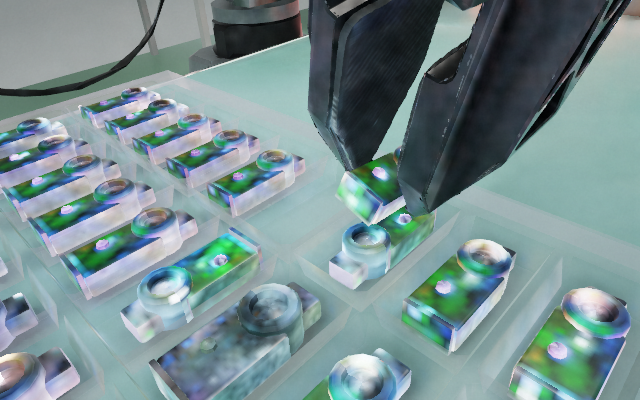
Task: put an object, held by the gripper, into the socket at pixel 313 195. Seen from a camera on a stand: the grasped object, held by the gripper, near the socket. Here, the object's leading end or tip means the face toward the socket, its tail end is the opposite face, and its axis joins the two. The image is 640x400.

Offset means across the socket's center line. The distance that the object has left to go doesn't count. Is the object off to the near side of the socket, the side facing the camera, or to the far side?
near
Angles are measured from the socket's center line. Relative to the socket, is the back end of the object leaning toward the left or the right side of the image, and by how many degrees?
Toward the right side, 20 degrees
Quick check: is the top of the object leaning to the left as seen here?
No.
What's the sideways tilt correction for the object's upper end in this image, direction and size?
Left, 20°
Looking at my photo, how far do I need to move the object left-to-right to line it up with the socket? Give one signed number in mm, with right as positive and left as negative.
-20.7 mm
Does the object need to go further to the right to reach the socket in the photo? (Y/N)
N
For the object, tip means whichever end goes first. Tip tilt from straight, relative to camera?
8° away from the camera.
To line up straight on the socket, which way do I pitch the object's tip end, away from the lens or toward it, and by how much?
Toward the lens, 8°
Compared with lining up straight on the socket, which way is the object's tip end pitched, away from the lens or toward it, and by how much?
Away from the lens, 8°
